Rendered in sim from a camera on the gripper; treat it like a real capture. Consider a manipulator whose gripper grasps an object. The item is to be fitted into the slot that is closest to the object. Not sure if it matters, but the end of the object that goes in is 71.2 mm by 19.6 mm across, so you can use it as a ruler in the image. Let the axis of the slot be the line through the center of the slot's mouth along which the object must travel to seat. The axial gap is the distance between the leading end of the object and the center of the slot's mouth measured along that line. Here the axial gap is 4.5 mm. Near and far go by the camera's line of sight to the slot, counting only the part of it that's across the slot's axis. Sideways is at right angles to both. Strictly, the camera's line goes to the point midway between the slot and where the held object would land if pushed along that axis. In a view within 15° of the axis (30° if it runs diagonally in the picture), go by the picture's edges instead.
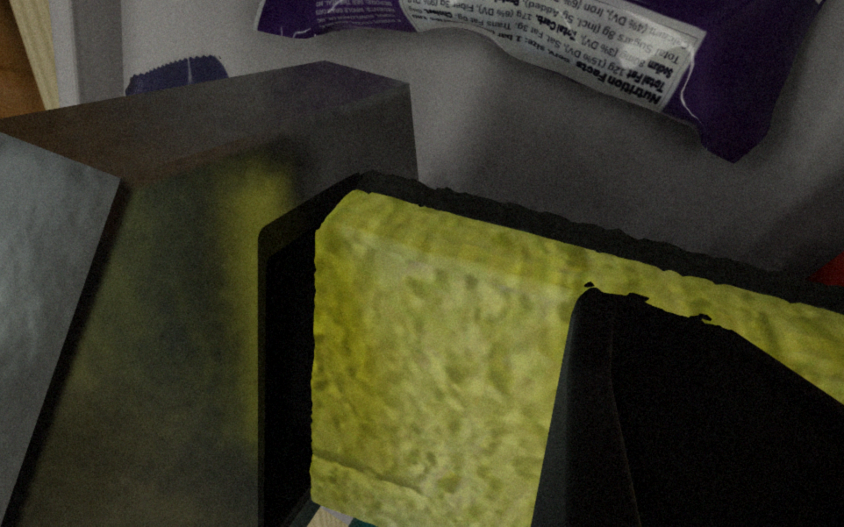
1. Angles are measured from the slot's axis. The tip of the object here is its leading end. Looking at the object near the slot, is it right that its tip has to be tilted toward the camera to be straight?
No
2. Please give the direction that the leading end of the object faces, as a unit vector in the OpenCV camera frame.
[-0.95, -0.26, 0.15]
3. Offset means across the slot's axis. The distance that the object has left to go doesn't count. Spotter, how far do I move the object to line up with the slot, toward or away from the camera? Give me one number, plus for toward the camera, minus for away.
-10.1 mm
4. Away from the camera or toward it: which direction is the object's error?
Toward the camera.
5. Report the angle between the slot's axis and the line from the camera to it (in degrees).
69
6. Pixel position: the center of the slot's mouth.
(304, 389)
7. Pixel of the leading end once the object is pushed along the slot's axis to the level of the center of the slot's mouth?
(305, 343)
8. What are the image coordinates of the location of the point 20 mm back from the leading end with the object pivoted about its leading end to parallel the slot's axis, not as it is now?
(421, 393)
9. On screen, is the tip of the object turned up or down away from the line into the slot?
down
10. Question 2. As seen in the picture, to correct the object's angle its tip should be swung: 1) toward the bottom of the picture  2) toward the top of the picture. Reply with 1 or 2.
2
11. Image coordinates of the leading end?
(325, 351)
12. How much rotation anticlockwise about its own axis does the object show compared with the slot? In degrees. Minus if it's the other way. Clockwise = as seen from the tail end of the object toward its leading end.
4
